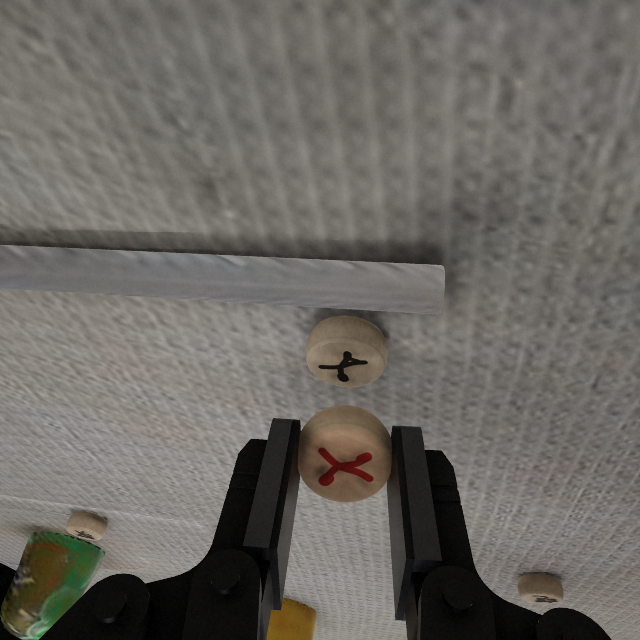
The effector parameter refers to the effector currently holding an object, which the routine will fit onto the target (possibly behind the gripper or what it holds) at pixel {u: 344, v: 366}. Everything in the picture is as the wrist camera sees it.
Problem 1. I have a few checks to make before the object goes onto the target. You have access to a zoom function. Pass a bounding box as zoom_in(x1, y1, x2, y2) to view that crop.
zoom_in(250, 290, 450, 490)
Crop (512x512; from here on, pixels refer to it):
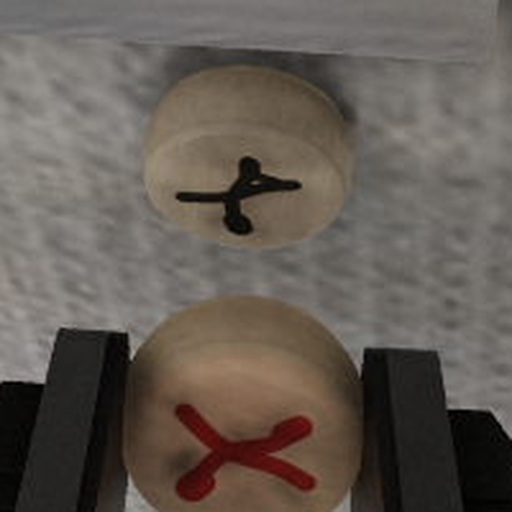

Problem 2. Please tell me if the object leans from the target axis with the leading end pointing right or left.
Left

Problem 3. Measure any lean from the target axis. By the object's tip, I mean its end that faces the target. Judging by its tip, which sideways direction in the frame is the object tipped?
Left

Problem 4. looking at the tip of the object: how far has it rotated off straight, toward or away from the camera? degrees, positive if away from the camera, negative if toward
+27°

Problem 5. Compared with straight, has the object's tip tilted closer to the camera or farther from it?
Farther from the camera.
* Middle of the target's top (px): [241, 196]
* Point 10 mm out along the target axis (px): [232, 268]
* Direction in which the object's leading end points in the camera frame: [0.07, -0.36, 0.93]
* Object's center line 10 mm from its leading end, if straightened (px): [233, 476]
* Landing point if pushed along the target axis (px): [265, 200]
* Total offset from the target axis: 2.8 mm
